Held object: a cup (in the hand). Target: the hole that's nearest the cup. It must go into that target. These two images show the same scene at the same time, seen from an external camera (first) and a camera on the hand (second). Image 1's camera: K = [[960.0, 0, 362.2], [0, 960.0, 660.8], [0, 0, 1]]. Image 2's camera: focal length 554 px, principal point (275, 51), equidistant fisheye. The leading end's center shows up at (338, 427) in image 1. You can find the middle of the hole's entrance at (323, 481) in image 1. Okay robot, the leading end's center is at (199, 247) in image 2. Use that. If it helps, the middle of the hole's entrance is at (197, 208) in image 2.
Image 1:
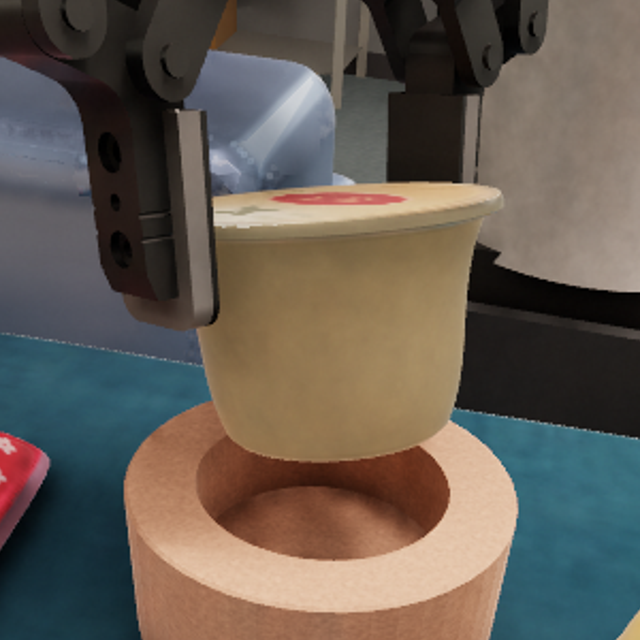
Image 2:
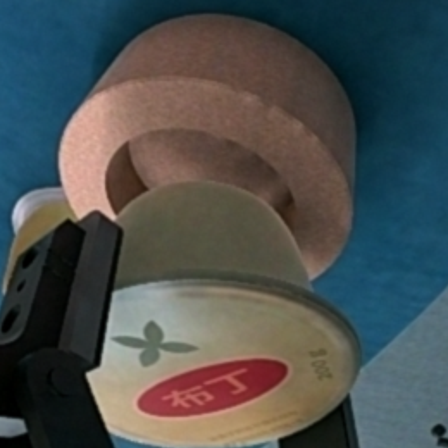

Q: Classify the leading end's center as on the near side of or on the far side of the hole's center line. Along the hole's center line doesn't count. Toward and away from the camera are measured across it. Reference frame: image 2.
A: Far side

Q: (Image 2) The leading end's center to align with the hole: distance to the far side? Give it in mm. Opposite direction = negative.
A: -2

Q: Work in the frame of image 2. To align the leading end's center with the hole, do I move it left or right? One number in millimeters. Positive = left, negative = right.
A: +4

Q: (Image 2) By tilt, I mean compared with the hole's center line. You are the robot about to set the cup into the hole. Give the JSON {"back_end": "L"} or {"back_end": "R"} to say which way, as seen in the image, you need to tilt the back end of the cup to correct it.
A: {"back_end": "L"}

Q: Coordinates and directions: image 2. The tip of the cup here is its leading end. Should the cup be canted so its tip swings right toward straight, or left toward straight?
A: Right

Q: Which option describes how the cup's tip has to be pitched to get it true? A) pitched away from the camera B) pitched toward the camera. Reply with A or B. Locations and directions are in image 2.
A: B

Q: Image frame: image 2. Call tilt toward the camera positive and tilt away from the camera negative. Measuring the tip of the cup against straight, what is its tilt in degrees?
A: -9°
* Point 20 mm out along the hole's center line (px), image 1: (328, 409)
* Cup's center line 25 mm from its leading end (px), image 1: (331, 320)
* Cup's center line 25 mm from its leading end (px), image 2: (200, 308)
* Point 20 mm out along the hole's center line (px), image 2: (181, 254)
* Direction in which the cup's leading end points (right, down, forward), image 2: [-0.12, -0.40, 0.91]
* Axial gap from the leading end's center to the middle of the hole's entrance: 13 mm
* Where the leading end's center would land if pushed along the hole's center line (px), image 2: (208, 217)
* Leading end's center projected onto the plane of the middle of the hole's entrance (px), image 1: (335, 473)

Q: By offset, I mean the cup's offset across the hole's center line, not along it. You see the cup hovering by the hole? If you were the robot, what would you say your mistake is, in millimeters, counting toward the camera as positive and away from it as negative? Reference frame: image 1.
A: -4 mm

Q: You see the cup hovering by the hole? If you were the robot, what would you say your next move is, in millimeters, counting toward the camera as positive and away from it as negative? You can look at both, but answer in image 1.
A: +4 mm
